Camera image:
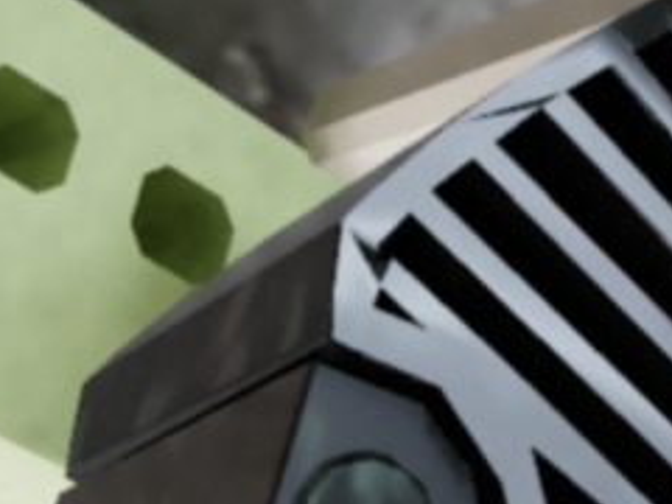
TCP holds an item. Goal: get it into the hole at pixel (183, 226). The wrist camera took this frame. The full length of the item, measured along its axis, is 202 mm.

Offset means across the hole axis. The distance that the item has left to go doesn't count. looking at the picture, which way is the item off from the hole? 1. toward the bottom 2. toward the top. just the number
2
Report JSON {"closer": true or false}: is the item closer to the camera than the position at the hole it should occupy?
{"closer": false}
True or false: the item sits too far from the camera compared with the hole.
True
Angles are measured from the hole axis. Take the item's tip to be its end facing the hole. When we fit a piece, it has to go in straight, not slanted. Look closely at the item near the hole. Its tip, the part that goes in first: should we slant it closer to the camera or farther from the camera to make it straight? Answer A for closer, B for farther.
A
